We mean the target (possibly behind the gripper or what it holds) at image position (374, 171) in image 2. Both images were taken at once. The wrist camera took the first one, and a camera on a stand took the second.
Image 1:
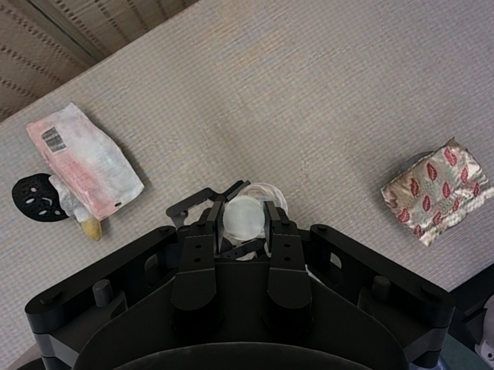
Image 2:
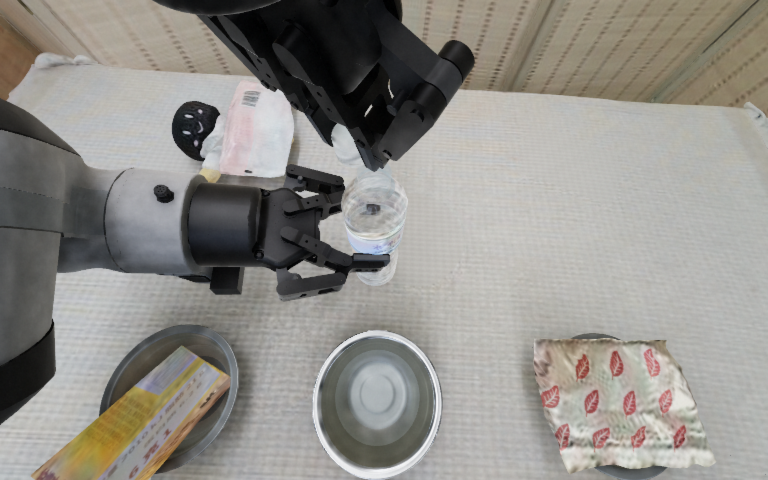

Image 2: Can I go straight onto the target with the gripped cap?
Not yet. Tilt the gripped cap's tail end 4.5° right and 3.7° away from the camera, pivoting on its leading end. Move the gripped cap 11.4 mm right and 12.1 mm toward the camera. Then push it straight on.
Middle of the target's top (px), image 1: (263, 215)
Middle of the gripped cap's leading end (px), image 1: (244, 214)
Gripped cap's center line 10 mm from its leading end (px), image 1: (243, 218)
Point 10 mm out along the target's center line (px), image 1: (265, 217)
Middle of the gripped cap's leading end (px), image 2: (357, 149)
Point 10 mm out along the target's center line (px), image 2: (374, 162)
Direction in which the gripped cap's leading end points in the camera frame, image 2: [0.05, 0.34, 0.94]
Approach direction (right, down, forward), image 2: [-0.03, 0.40, 0.92]
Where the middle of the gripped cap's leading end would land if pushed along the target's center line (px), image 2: (357, 158)
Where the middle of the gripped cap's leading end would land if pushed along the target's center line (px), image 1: (244, 213)
